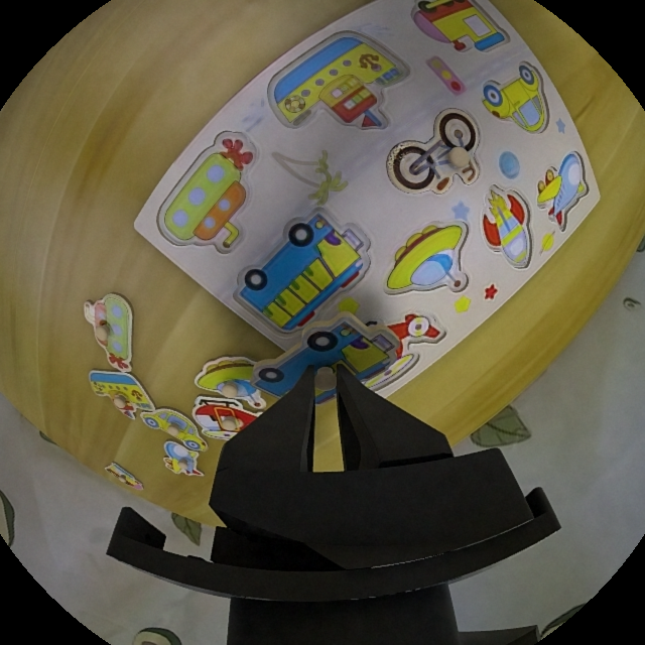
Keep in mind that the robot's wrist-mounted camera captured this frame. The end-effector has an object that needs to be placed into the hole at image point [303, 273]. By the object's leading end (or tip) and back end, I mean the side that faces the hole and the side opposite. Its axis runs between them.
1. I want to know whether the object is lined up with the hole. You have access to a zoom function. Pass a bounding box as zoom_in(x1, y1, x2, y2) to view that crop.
zoom_in(130, 150, 460, 480)
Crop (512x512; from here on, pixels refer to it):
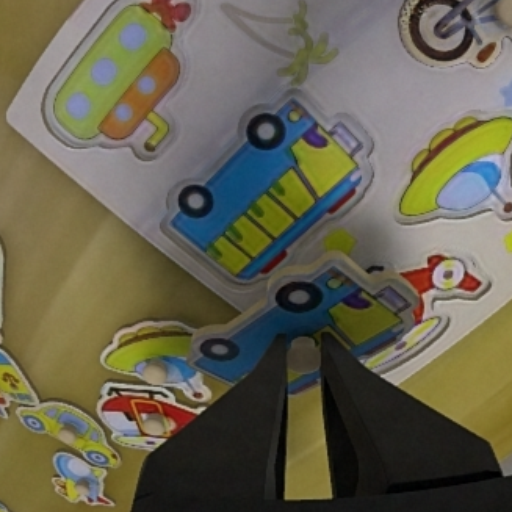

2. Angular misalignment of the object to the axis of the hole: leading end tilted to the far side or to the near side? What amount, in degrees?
near side, 15°

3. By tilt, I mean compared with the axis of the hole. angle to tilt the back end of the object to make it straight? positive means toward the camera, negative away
+15°

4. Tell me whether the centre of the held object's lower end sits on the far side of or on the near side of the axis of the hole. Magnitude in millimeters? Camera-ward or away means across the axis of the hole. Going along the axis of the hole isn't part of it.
far side, 38.9 mm

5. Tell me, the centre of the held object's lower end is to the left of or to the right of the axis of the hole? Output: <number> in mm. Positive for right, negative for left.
+7.9

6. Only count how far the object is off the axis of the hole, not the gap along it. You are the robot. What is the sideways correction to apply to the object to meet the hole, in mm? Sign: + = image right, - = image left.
-7.9 mm
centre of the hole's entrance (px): [269, 192]
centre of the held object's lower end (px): [301, 333]
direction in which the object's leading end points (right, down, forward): [-0.04, -0.69, 0.73]
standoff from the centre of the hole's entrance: 32.3 mm
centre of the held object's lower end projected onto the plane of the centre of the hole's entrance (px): [296, 284]
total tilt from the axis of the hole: 15°
